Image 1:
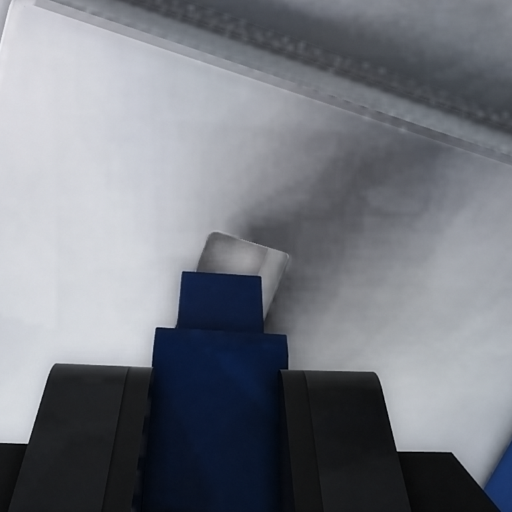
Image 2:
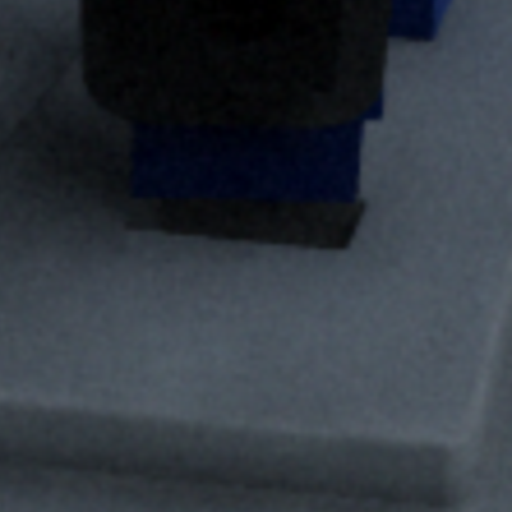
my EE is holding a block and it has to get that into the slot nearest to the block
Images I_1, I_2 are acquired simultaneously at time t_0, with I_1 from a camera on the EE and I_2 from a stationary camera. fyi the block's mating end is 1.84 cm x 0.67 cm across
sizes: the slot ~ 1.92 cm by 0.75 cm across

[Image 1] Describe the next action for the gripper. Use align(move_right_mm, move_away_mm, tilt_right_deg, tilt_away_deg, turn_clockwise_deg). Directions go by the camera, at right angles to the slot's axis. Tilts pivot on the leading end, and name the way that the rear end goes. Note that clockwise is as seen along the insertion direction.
align(0.0, -0.3, 0, -5, 13)
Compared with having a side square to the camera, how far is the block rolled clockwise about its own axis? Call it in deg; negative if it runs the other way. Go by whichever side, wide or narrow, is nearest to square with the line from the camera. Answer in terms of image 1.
+3
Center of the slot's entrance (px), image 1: (215, 332)
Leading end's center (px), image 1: (214, 359)
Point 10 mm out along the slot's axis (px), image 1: (212, 398)
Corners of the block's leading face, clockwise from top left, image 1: (181, 270), (261, 276), (242, 438), (171, 434)
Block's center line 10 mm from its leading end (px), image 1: (211, 441)
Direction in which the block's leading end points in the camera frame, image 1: [-0.04, -0.49, 0.87]
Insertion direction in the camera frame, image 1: [-0.03, -0.41, 0.91]
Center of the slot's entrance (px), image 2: (247, 213)
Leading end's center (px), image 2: (248, 177)
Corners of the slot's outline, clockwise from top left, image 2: (152, 179), (365, 198), (345, 249), (122, 229)
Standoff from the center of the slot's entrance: 3.9 mm
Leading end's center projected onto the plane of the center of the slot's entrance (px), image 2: (251, 213)
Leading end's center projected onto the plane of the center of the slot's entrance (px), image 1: (215, 335)
